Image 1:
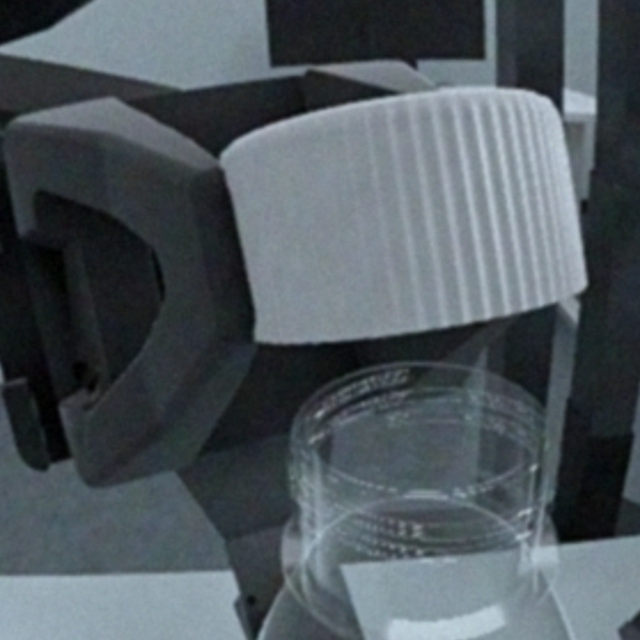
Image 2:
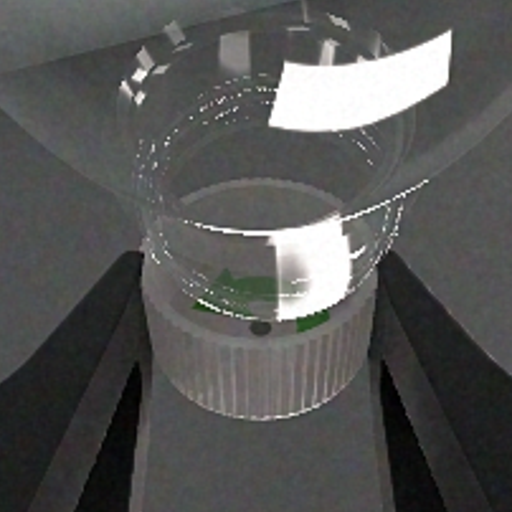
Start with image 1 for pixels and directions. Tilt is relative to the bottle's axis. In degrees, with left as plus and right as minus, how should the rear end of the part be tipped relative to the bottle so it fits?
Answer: -9°

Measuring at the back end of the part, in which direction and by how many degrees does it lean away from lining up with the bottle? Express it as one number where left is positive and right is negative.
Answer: +9°

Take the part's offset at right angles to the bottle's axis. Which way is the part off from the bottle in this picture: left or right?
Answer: left

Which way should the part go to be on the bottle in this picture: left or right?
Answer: right

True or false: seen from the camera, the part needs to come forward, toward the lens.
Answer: False

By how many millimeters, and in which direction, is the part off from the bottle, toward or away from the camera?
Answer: 2.1 mm toward the camera

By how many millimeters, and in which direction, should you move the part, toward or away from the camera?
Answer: 2.1 mm away from the camera

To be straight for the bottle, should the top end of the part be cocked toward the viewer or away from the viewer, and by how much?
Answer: Toward the viewer, 15°
